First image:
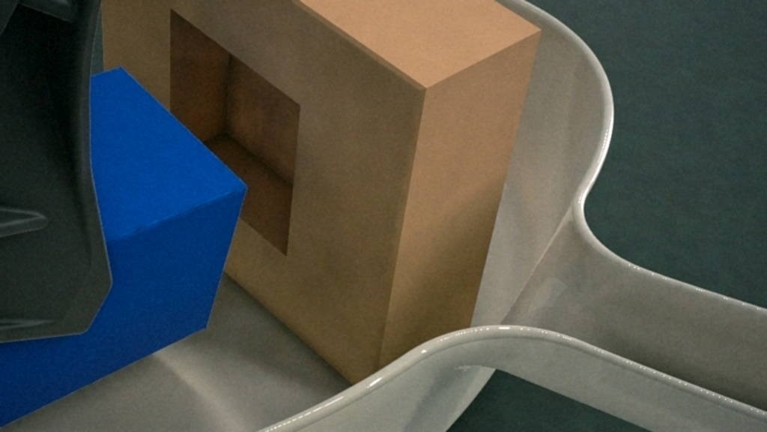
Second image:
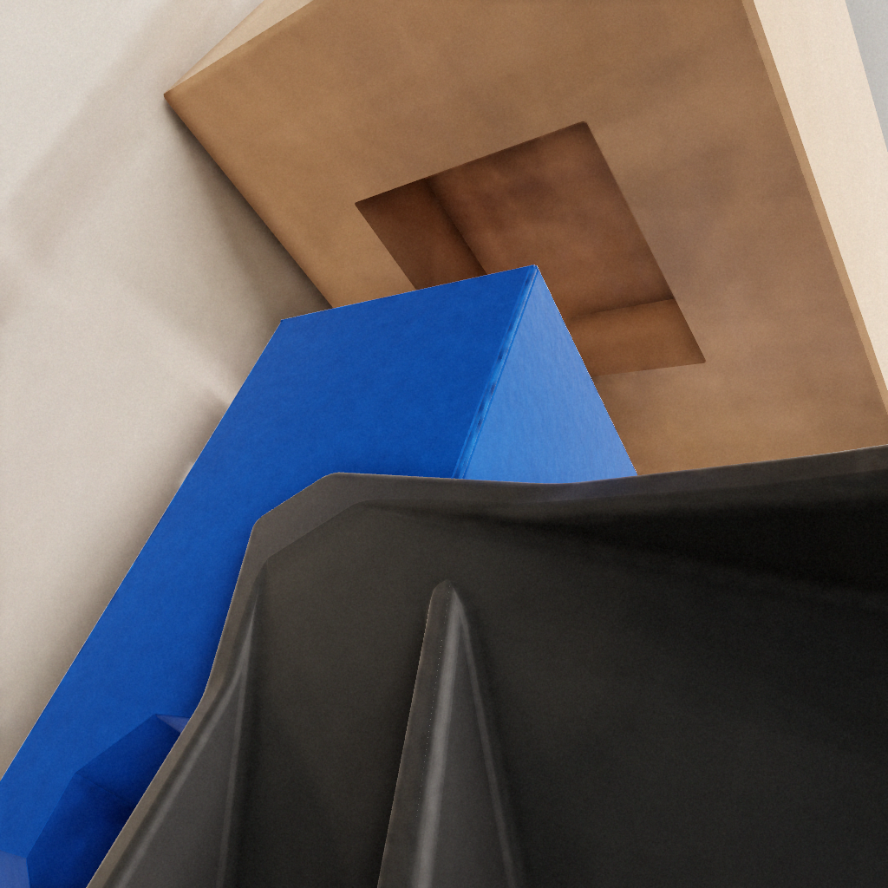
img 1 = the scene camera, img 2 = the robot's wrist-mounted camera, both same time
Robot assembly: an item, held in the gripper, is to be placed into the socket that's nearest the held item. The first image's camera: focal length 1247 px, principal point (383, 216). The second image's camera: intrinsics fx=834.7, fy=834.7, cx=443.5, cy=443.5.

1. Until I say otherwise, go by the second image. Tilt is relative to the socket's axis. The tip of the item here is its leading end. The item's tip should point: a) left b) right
b

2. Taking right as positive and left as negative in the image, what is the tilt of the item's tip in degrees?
-6°

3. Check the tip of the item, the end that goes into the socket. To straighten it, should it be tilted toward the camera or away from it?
Toward the camera

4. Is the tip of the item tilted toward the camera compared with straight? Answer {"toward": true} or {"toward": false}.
{"toward": false}

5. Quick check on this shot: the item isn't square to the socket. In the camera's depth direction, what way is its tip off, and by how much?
Away from the camera, 5°

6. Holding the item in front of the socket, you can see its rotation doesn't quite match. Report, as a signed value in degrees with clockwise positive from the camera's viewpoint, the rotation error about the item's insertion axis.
+6 degrees

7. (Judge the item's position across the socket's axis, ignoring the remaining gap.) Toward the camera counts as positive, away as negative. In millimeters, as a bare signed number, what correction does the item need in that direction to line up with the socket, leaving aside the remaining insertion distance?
7
